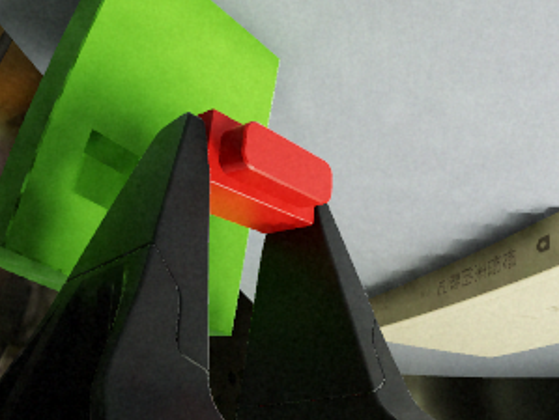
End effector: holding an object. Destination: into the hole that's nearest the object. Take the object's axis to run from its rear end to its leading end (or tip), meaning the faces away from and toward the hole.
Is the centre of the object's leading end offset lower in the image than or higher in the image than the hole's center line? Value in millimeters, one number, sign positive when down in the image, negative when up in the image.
4.0
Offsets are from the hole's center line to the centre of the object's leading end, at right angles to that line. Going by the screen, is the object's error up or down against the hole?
The error is down on the screen.
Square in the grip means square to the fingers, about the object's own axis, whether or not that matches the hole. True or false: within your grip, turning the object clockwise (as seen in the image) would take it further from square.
False
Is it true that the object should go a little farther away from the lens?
No
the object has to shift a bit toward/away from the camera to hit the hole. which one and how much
toward, 7.0 mm
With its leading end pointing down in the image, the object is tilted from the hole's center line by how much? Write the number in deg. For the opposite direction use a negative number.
-1
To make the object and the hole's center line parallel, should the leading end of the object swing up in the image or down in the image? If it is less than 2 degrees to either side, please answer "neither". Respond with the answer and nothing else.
neither
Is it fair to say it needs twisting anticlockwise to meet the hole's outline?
No
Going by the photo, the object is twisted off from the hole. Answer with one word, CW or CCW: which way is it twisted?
CCW
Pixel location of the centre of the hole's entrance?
(139, 190)
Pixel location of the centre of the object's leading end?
(217, 184)
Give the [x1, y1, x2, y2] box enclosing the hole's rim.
[70, 128, 198, 247]
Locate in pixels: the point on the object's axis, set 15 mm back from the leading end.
(266, 171)
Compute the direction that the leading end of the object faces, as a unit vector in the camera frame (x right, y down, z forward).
[-0.73, 0.20, 0.65]
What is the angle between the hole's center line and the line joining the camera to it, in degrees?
37
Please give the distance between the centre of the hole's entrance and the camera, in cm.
12.7 cm
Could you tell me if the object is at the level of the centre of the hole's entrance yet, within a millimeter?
No
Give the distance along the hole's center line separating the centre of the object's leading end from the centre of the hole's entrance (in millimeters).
19.2
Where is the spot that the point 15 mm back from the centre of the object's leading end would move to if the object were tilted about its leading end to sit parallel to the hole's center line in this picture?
(267, 170)
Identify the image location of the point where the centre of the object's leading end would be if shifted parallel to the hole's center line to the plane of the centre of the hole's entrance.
(165, 199)
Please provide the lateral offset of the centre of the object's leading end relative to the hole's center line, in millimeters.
8.1
